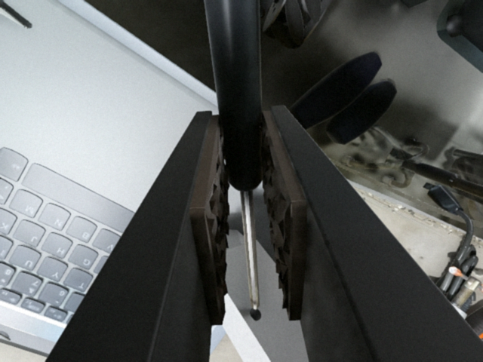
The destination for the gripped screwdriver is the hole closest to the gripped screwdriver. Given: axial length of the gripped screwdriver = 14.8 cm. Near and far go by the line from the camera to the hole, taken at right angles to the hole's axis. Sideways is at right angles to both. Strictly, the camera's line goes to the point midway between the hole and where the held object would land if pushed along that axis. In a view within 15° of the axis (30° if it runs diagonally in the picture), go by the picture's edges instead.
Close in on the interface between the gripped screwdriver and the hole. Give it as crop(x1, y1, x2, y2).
crop(230, 230, 330, 330)
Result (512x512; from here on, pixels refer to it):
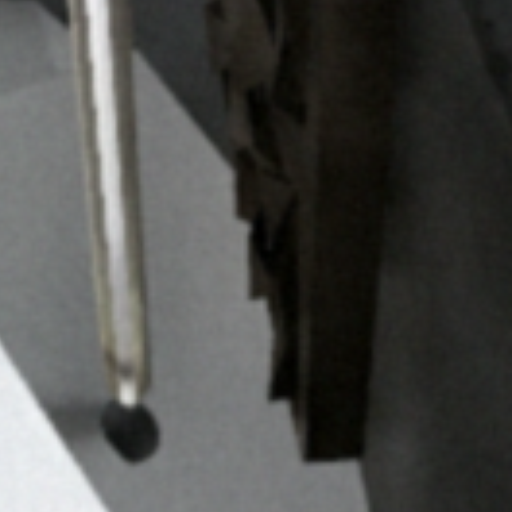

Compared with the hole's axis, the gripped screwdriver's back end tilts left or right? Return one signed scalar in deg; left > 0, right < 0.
20

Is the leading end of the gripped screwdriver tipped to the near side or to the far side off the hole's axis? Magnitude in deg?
Far side, 18 degrees

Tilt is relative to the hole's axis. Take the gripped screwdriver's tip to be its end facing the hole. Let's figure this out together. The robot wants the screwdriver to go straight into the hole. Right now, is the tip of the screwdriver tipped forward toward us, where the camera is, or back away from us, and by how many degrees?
Back away from us, 18 degrees.

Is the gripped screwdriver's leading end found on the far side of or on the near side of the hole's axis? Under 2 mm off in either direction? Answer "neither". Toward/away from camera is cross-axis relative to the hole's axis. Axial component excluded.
neither

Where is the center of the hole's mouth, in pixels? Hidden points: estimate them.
(130, 430)

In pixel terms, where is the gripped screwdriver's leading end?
(130, 409)

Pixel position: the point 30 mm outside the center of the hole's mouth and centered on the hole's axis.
(289, 233)

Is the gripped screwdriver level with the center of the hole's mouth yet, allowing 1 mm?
Yes

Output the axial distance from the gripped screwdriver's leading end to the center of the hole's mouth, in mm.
0.2 mm

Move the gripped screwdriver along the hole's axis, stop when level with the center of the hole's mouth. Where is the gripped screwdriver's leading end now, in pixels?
(130, 410)

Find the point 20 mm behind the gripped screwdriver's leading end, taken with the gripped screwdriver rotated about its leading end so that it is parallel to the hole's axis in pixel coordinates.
(230, 283)
